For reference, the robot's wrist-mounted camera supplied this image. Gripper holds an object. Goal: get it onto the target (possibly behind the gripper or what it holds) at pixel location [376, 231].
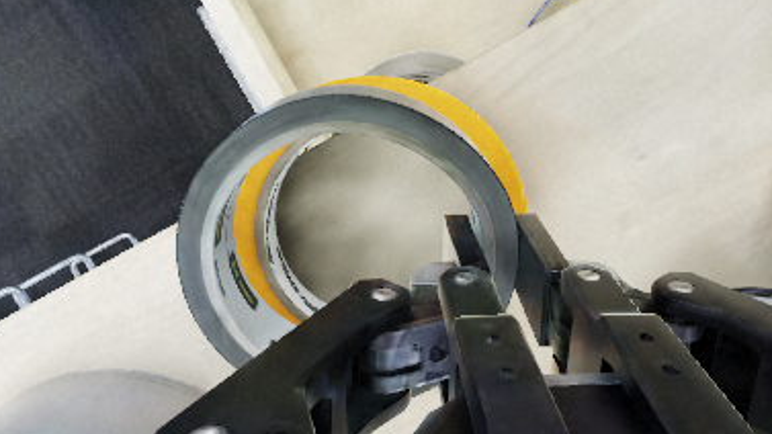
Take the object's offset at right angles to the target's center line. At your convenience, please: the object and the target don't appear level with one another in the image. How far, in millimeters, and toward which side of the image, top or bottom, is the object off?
Toward the top, 2.3 mm
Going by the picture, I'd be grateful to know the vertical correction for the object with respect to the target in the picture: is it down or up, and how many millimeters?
Down, 2.3 mm
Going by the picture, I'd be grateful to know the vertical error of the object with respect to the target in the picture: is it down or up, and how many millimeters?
Up, 2.3 mm
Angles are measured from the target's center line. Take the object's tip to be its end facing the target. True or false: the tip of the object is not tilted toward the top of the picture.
False
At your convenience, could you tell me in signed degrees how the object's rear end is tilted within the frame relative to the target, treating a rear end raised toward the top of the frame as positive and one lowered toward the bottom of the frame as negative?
-10.3°
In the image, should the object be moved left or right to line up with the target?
Right
